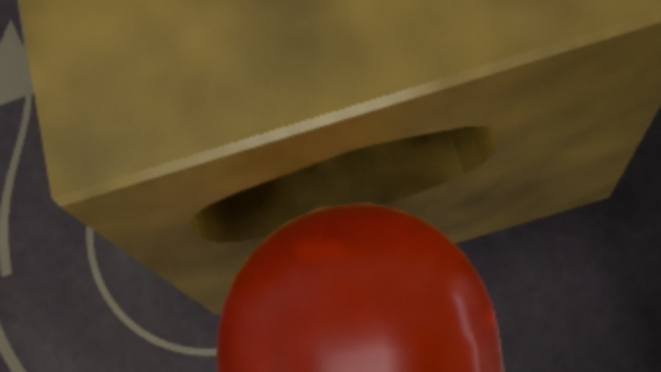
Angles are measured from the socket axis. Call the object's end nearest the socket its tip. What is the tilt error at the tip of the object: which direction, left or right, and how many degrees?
Right, 12°

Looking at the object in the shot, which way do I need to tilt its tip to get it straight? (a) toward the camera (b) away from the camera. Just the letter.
b

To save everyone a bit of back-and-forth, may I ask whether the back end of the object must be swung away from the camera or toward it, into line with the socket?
Toward

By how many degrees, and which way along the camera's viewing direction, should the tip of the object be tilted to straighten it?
2° away from the camera
